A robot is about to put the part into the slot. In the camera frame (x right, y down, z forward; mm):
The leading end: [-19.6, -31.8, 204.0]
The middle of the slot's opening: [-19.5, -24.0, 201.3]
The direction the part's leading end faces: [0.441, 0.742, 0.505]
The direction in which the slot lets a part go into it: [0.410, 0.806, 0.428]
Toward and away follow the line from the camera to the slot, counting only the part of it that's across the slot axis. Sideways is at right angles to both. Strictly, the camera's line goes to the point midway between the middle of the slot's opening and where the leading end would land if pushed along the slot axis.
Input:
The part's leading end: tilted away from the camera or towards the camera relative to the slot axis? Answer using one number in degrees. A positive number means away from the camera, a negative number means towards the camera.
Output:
5

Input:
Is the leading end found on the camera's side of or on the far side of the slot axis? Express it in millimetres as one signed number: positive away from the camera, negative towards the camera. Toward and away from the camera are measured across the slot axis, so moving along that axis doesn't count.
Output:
5

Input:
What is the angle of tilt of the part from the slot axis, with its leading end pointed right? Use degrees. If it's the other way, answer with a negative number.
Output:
3
